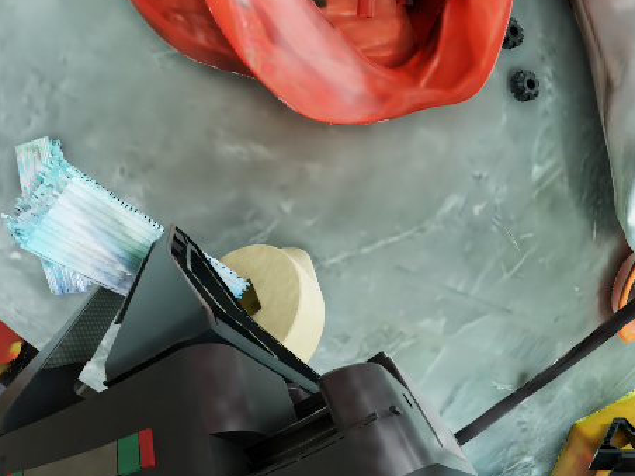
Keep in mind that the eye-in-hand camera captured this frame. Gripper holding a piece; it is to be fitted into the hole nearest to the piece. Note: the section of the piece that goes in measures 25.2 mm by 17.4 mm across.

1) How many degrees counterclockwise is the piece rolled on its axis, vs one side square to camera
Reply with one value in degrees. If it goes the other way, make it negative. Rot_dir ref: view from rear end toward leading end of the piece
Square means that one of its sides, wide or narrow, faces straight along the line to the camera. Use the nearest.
-12
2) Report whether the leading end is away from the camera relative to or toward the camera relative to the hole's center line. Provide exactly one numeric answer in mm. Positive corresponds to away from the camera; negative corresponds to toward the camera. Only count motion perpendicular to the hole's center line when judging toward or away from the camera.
4
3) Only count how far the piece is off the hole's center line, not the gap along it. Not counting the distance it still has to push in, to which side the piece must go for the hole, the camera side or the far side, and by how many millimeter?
To the camera side, 4 mm.
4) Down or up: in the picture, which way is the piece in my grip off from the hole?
up
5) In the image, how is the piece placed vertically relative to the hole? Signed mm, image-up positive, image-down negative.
+2 mm
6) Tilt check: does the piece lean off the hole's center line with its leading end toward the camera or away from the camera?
Away
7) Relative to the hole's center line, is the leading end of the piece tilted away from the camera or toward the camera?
Away
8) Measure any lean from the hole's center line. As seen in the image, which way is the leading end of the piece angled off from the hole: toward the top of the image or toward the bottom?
top
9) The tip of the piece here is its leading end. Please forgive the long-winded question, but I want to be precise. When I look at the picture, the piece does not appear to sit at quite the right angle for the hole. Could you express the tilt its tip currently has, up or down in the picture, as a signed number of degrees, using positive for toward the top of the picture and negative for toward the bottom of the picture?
+6°
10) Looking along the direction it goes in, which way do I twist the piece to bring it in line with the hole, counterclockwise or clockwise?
Twist it 21° clockwise.
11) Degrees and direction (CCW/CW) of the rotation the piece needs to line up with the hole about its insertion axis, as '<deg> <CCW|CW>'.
21 CW
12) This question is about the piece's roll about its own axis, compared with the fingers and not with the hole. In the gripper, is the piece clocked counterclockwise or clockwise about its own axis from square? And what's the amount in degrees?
23° counterclockwise
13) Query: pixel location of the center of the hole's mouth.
x=231, y=309
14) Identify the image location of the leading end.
x=223, y=299
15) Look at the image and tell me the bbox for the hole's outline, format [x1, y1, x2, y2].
[203, 277, 263, 342]
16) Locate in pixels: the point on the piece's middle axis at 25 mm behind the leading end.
x=190, y=282
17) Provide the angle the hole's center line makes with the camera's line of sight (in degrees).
47
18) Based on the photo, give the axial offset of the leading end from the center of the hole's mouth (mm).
3
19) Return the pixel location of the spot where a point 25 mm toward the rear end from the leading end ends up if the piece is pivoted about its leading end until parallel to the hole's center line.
x=186, y=271
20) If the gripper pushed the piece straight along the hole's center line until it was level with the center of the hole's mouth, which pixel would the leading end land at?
x=228, y=302
